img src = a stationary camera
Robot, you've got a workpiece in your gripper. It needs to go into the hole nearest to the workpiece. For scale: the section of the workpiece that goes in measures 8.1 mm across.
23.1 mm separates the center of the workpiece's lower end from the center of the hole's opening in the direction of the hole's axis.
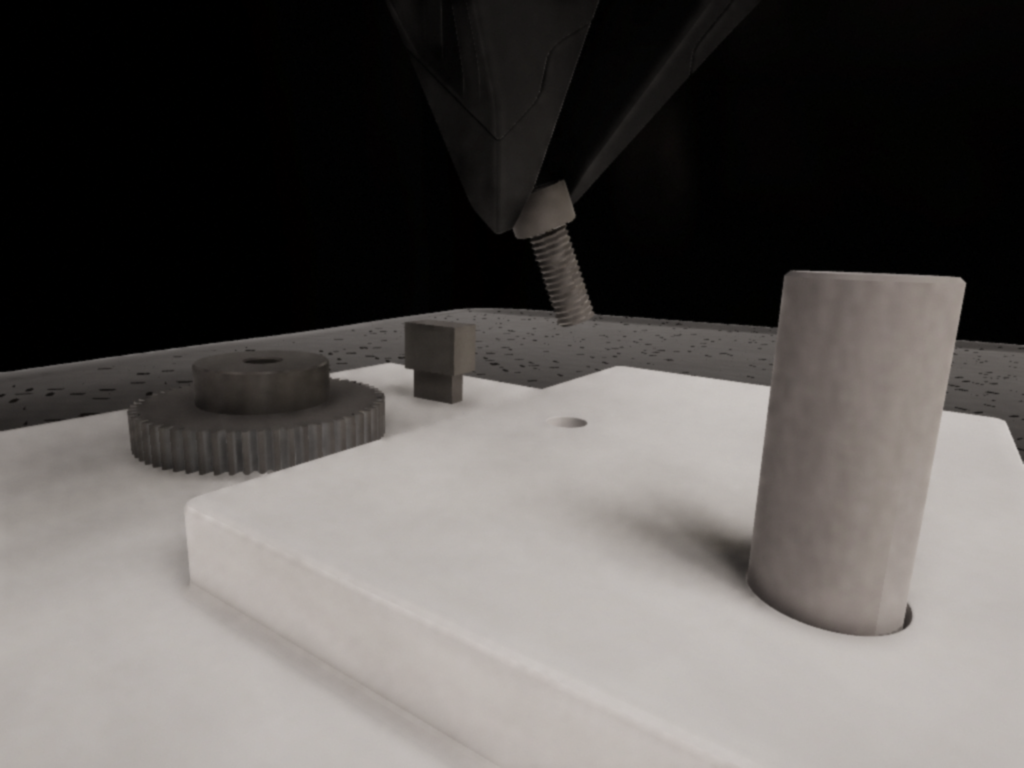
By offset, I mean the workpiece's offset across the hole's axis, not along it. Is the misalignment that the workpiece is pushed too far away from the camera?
No

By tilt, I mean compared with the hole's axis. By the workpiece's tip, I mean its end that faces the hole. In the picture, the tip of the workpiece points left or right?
right

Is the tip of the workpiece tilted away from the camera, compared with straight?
Yes

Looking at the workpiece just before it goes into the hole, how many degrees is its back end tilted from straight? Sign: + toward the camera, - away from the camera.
+10°

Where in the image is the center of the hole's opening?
(566, 421)

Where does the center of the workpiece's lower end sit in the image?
(576, 319)

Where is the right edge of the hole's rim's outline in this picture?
(587, 422)

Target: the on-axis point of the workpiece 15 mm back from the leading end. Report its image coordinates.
(554, 252)

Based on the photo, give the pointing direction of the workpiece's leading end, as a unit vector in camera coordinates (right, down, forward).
[0.34, 0.88, 0.33]

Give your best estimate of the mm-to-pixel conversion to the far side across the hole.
1.2

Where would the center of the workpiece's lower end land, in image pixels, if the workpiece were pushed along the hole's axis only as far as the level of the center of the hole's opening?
(570, 423)

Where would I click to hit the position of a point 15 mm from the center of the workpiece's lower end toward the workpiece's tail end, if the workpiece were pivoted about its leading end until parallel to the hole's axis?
(579, 247)
